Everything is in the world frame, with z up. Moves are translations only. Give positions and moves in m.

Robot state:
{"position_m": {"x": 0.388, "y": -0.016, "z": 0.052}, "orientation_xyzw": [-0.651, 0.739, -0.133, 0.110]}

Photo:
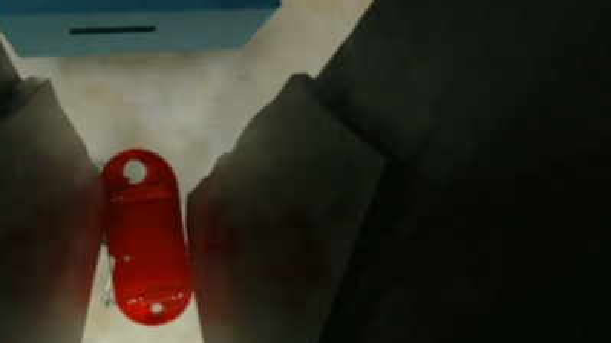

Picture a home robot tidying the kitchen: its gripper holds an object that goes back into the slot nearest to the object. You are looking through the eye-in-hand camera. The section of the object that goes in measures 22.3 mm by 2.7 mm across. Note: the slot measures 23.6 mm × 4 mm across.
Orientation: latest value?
[-0.651, 0.739, -0.133, 0.110]
